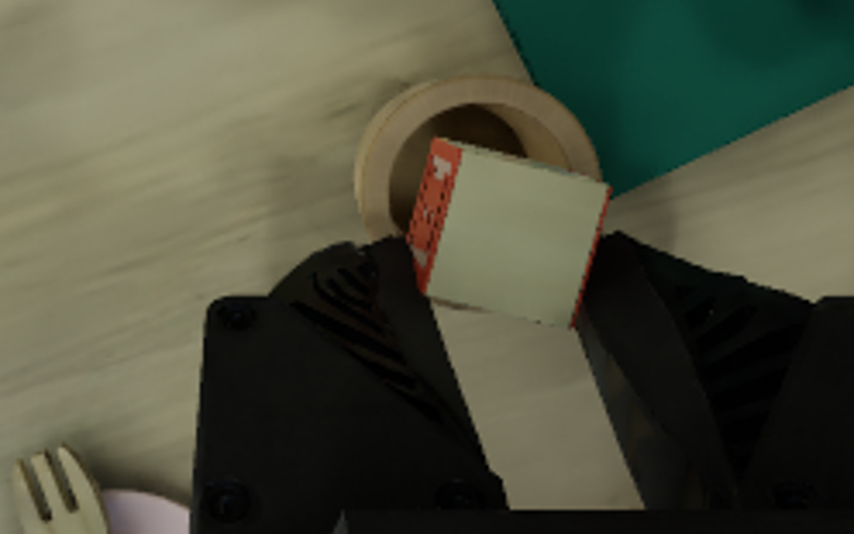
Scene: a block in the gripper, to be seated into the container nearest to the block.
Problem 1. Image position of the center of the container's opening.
(481, 194)

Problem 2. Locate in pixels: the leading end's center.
(482, 215)

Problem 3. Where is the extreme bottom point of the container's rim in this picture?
(480, 285)

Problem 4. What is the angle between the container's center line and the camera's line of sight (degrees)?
11

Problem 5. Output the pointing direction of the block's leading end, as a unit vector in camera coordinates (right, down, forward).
[0.00, -0.09, 1.00]

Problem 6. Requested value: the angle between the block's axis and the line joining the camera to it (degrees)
16

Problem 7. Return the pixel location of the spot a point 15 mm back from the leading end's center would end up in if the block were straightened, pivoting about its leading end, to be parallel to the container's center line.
(494, 224)

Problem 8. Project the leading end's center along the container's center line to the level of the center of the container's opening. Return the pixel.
(469, 205)

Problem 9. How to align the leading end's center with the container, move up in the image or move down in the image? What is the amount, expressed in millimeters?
3 mm up

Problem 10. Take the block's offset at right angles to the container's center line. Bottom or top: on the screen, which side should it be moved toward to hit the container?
top

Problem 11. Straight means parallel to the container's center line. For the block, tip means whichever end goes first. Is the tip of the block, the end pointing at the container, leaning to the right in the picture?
No

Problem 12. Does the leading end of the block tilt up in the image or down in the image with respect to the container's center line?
up
